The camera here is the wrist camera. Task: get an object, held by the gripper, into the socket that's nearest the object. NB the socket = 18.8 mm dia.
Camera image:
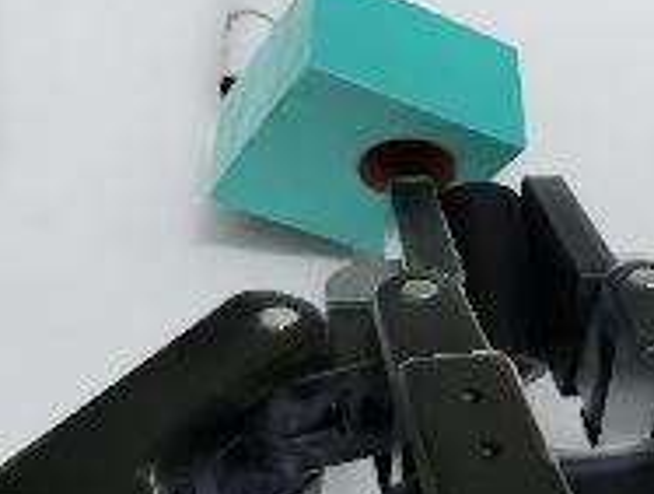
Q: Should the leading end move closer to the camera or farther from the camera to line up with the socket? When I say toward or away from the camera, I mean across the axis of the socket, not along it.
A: farther
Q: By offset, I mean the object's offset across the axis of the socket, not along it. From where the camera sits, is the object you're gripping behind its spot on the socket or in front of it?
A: In front
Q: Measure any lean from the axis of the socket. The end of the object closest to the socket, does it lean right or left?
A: It leans left.
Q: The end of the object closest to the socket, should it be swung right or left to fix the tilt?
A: It should be swung right.
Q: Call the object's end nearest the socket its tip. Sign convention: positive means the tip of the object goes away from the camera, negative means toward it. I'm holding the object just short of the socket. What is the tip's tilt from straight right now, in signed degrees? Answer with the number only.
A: -4.7
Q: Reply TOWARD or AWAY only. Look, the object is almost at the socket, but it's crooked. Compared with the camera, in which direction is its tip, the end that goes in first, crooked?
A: TOWARD
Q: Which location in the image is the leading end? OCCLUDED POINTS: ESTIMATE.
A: (474, 204)
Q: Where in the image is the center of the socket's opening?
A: (407, 169)
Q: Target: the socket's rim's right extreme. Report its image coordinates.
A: (457, 168)
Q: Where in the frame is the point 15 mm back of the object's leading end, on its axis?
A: (483, 280)
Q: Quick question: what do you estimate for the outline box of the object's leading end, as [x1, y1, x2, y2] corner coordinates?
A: [427, 180, 520, 227]
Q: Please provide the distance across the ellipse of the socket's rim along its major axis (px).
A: 100
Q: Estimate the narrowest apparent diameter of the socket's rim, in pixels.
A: 59
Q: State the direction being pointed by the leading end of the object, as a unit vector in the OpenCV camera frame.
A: [-0.01, -0.78, 0.62]
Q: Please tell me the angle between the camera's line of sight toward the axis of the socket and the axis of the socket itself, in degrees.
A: 53.2
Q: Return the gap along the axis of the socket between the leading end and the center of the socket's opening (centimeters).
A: 1.2
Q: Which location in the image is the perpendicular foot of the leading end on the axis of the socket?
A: (407, 221)
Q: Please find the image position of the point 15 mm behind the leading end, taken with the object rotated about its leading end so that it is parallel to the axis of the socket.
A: (476, 277)
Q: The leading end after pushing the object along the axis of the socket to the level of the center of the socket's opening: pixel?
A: (472, 152)
